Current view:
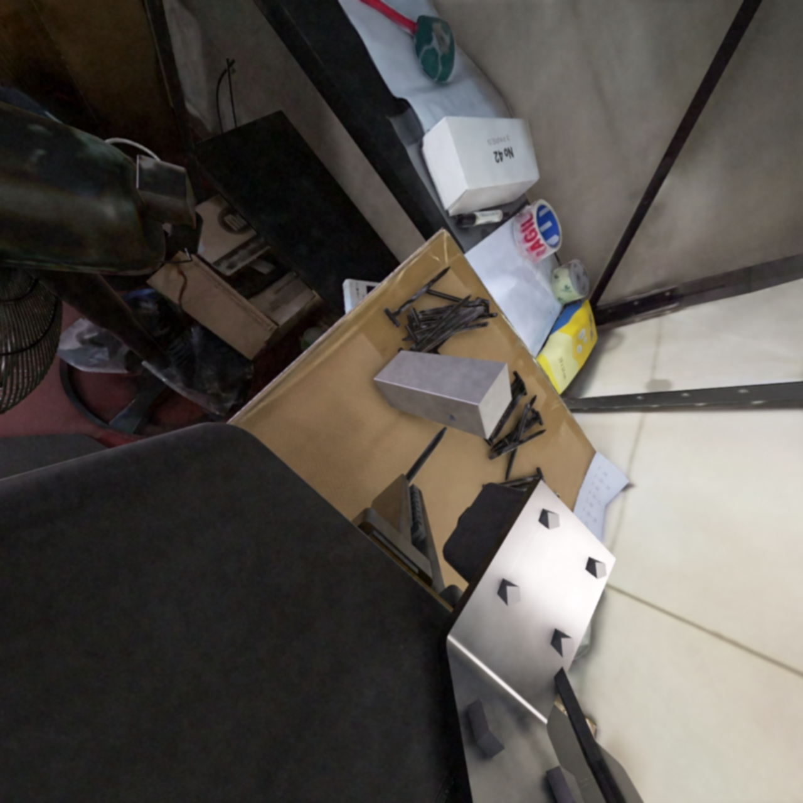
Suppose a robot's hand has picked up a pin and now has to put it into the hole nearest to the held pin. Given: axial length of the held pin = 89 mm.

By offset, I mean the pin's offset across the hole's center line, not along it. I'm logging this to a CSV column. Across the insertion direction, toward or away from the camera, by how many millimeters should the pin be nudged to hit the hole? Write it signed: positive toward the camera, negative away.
4
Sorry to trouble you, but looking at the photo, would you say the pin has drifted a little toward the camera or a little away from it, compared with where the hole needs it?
away
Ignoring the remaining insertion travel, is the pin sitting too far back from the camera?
Yes.
